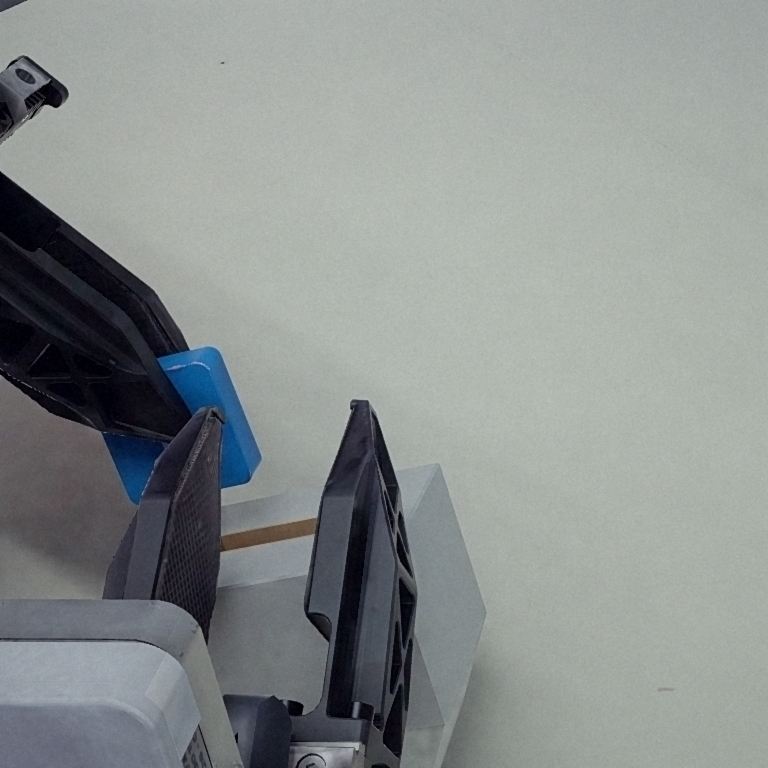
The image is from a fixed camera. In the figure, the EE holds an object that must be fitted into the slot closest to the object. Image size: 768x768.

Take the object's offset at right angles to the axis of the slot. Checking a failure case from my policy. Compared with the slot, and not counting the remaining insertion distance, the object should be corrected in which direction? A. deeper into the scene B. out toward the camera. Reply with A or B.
B
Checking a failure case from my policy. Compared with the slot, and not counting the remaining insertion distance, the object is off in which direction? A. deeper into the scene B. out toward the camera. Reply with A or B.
A
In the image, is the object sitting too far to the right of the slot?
No
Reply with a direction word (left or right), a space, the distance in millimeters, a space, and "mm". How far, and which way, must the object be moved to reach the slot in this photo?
right 13.5 mm
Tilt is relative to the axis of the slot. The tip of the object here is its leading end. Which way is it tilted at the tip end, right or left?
right
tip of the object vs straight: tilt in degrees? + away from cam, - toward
+3.8°
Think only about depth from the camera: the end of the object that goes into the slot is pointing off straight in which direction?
Away from the camera
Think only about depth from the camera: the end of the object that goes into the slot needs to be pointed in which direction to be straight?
Toward the camera
